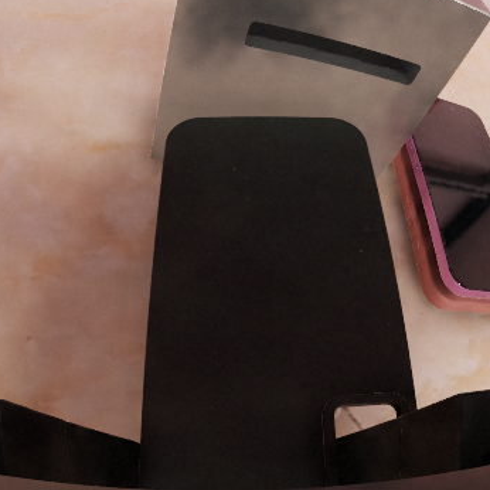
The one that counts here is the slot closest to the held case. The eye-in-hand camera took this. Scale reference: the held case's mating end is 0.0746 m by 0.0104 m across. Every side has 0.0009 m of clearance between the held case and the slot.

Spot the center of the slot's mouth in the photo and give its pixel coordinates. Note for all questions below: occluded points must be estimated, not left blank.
(337, 53)
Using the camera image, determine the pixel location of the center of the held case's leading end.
(265, 124)
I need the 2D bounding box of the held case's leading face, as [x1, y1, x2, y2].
[185, 115, 344, 134]
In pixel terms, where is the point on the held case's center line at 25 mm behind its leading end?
(268, 172)
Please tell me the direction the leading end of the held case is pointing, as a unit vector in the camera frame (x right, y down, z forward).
[-0.01, -0.86, 0.51]
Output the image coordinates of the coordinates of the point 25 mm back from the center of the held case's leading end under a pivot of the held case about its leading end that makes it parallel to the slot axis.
(269, 173)
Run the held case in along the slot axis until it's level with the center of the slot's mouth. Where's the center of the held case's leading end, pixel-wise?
(261, 81)
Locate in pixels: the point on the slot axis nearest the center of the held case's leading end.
(349, 94)
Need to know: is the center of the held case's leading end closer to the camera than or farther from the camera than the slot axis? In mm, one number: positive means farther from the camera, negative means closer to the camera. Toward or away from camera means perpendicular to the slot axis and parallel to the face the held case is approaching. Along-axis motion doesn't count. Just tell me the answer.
+8.4
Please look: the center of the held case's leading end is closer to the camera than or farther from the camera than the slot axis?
Farther
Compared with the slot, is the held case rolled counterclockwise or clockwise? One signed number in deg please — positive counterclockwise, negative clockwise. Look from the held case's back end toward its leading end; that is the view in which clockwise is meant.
+14
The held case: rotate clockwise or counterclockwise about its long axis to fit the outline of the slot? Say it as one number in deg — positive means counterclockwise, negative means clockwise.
-14
